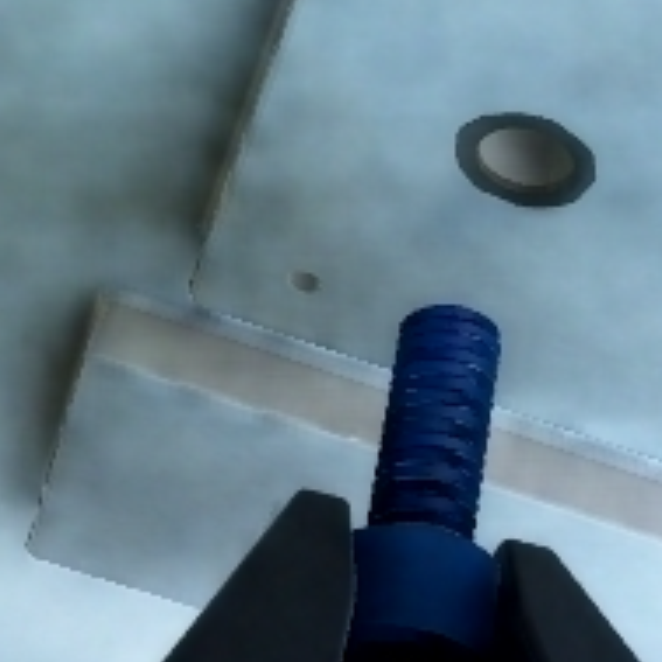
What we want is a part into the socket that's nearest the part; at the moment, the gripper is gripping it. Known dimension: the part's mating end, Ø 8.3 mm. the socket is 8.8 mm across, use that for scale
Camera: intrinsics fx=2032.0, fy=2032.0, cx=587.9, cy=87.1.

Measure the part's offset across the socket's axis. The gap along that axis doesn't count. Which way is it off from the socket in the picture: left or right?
Left

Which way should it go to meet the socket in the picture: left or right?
Right

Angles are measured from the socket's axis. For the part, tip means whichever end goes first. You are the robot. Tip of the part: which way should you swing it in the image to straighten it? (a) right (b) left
a

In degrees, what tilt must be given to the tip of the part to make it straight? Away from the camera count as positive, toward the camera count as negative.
+3°

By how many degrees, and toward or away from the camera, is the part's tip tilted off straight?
3 degrees, toward the camera.

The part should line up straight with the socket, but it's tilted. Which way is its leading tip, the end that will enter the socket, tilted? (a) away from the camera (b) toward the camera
b

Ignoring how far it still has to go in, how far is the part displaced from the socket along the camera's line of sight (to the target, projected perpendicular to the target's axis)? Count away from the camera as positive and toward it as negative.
-4.0 mm

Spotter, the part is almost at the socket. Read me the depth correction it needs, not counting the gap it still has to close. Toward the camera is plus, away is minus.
-4.0 mm
